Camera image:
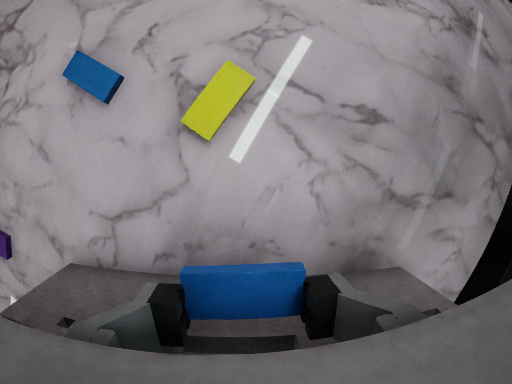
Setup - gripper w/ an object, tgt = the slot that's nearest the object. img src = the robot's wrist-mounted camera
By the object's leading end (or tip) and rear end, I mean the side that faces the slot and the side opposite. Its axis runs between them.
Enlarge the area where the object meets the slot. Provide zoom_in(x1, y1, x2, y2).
zoom_in(80, 144, 320, 384)
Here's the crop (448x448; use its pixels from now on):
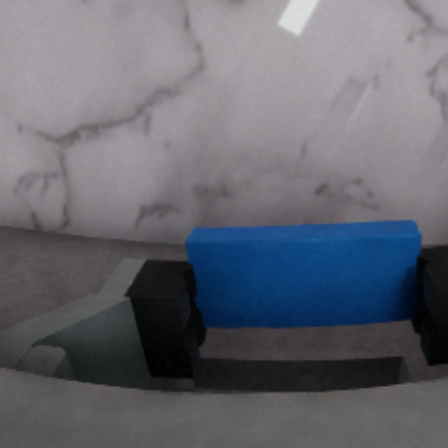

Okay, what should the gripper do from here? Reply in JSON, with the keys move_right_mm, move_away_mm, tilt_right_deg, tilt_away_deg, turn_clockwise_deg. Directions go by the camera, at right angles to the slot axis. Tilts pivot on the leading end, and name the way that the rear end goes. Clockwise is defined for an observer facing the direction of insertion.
{"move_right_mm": -2.0, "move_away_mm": -3.7, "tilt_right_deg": 4, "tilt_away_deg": 1, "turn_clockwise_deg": -2}

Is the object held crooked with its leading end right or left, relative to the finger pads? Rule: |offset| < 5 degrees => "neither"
neither

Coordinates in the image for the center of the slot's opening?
(298, 375)

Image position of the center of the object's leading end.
(308, 317)

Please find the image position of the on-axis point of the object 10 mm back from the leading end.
(305, 276)

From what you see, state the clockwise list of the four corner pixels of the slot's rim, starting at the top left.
(190, 356), (403, 355), (414, 385), (181, 387)

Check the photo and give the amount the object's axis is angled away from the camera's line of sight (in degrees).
54 degrees

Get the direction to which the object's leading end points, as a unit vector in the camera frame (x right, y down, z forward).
[0.03, 0.99, 0.15]

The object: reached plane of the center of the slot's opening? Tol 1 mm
no

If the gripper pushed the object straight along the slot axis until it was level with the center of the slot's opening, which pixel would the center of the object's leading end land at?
(307, 365)

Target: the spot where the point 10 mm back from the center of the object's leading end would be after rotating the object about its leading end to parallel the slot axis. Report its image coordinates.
(308, 276)

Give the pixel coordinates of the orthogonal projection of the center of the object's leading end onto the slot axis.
(298, 327)

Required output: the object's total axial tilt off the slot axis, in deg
4 degrees
